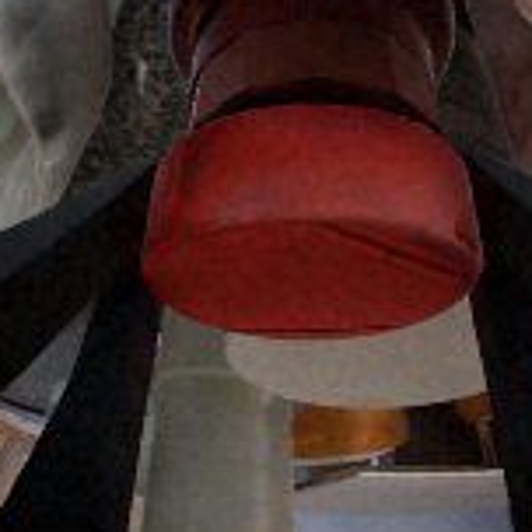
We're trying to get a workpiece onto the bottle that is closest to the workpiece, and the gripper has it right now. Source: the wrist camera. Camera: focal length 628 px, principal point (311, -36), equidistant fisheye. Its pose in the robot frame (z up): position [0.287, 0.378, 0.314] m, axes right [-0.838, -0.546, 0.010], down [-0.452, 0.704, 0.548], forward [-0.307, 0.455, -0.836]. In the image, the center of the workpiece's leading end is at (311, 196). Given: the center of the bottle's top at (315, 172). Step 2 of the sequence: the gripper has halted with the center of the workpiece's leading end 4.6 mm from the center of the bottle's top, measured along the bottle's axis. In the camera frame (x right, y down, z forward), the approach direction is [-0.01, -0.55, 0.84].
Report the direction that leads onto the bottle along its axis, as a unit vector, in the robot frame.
[0.00, 0.00, -1.00]

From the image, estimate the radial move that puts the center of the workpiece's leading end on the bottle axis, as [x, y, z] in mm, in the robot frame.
[-0.5, -0.3, 0.0]

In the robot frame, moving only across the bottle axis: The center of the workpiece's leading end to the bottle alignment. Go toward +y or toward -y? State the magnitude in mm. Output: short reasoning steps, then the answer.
Move to the right ≈ 0.6 mm, along [-0.83, -0.56, 0.00]
Move away from the viewer ≈ 0.0 mm, along [-0.56, 0.83, 0.00]
y: 0.6 × -0.56 + 0.0 × 0.83 = -0.3 mm
=> -y, 0.3 mm

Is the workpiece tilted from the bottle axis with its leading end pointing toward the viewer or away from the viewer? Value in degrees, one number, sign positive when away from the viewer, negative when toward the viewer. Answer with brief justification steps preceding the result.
Leading end at (311, 196)
10 mm back along its center line: (312, 255)
If it were straight, that would be at (312, 252)
The difference has a component of 3.3 px away from the viewer
At about 3.49 px/mm, that's 3.3 / 3.49 = 0.9 mm
Its tail end leans asin(0.9 / 10) = 5° that way, so its leading end points toward the viewer
=> -5

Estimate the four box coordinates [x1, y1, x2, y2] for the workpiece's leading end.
[156, 99, 467, 259]

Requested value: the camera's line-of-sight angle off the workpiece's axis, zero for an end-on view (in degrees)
60 degrees

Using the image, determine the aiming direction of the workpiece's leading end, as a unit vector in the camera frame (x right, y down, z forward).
[-0.01, -0.63, 0.78]

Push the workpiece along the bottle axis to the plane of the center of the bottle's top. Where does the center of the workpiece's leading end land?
(311, 172)
